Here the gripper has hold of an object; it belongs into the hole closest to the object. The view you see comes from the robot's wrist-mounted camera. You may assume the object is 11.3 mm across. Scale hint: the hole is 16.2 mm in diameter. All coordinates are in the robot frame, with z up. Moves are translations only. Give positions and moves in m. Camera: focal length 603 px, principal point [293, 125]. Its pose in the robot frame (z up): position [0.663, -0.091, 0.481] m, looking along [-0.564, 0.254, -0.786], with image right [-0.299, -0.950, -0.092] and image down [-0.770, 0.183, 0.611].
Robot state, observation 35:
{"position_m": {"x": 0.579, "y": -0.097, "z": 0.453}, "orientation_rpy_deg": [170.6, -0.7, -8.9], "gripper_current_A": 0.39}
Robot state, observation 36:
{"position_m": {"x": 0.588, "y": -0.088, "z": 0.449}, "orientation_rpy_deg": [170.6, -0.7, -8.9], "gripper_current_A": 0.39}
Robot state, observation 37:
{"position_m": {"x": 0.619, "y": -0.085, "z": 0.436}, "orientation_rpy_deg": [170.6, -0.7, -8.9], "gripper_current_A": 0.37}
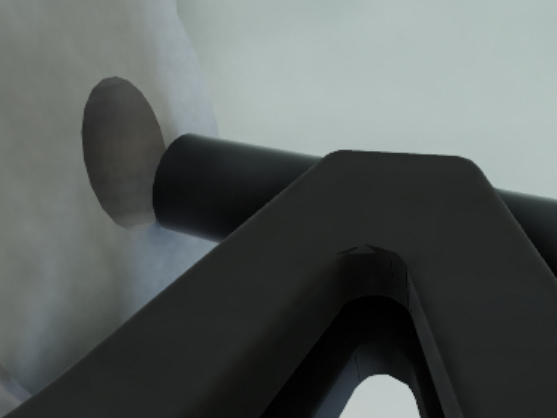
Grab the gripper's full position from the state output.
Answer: {"x": 0.619, "y": -0.085, "z": 0.436}
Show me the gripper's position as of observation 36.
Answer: {"x": 0.588, "y": -0.088, "z": 0.449}
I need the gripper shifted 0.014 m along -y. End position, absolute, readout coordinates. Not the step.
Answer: {"x": 0.619, "y": -0.099, "z": 0.436}
